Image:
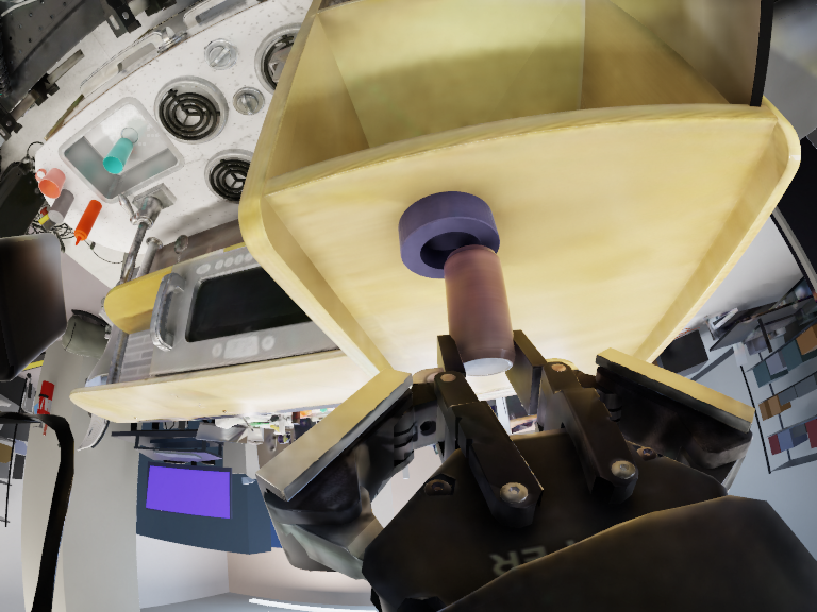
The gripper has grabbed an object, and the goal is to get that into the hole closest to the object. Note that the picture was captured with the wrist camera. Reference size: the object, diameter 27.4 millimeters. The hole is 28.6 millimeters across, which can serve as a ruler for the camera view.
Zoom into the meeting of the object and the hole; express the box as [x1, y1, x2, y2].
[340, 170, 580, 410]
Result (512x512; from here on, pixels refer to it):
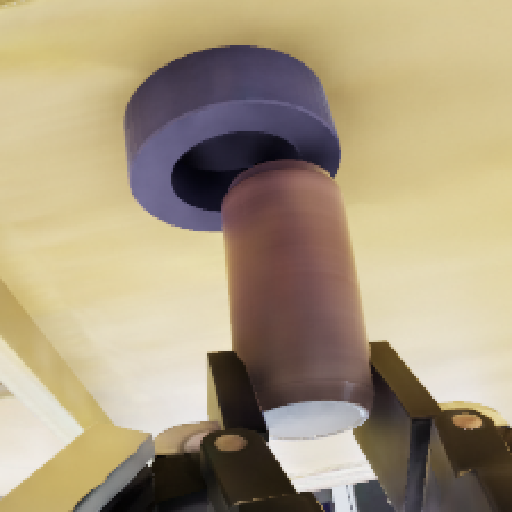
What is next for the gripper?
Swing the object's back end 4° right, pivoting on its leading end. Shift the object 8.7 mm left and 8.3 mm to the near side. Then slide it straight in.
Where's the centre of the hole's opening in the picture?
[236, 174]
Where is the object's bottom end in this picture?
[280, 191]
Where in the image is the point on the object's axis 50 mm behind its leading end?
[306, 402]
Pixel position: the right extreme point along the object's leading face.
[335, 183]
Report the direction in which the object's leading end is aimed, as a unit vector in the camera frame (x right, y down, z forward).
[-0.02, -0.88, 0.48]
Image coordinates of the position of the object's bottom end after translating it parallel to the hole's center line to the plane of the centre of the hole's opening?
[279, 187]
